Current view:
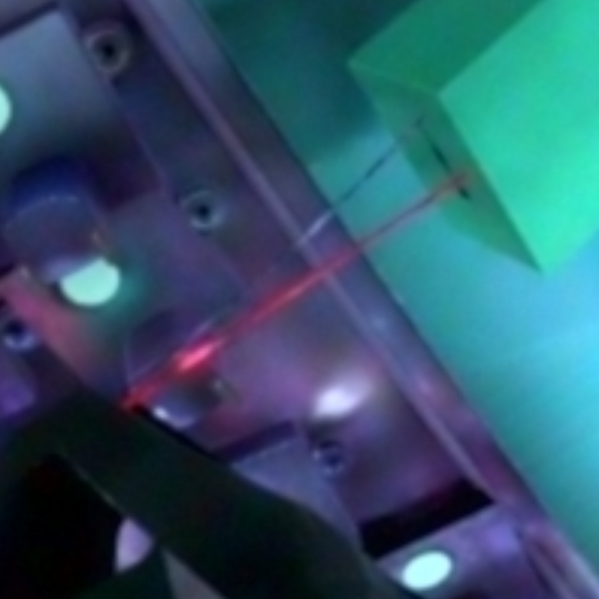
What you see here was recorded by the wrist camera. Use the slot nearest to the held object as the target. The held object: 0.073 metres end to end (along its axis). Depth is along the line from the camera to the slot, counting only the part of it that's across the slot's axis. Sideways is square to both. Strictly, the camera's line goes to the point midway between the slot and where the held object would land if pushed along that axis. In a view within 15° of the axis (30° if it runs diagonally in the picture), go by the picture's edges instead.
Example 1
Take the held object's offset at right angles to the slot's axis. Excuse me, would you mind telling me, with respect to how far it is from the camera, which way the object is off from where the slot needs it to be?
Too near the camera
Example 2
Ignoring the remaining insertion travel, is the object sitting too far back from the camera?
No.
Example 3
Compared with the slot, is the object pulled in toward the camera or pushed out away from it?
Pulled in
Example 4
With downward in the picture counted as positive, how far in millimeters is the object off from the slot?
-1.5 mm
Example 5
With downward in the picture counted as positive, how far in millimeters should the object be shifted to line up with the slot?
+1.5 mm
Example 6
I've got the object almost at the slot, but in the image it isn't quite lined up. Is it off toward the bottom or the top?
top
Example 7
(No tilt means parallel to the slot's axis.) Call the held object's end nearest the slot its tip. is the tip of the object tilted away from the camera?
no
